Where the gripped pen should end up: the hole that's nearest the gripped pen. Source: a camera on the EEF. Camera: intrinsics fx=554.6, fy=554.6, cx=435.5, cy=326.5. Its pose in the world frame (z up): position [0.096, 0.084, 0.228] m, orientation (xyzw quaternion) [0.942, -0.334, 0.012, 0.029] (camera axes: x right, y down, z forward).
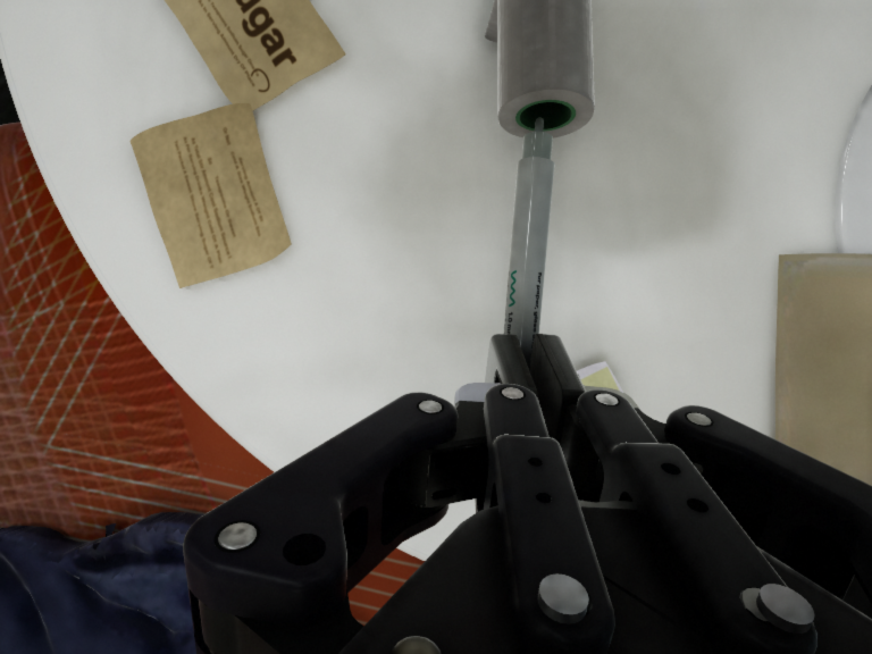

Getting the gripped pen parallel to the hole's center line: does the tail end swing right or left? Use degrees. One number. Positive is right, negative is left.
6
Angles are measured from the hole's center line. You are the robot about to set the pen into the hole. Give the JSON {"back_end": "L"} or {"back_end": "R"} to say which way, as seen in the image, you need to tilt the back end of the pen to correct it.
{"back_end": "R"}
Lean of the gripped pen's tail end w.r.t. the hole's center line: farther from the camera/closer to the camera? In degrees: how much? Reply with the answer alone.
4° farther
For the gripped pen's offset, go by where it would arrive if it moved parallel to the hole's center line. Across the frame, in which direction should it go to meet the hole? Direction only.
right
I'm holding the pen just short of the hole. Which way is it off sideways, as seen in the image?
Left.
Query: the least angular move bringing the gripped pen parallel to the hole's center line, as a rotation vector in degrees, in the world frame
[-3, 4, 4]
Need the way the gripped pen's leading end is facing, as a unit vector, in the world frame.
[0.70, 0.70, -0.11]
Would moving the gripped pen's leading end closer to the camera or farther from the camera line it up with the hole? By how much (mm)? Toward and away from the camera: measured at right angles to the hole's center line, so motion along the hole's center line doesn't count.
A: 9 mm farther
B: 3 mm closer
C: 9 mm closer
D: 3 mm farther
D
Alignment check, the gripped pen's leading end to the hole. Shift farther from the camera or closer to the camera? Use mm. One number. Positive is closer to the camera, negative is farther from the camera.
-3
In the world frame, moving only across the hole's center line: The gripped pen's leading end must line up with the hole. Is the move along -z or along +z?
-z
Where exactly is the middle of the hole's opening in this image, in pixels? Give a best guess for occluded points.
(545, 116)
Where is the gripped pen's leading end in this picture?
(540, 117)
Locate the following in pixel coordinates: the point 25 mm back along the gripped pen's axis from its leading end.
(533, 193)
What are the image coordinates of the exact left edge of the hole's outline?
(519, 118)
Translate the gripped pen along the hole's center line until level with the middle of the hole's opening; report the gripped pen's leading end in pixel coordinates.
(539, 111)
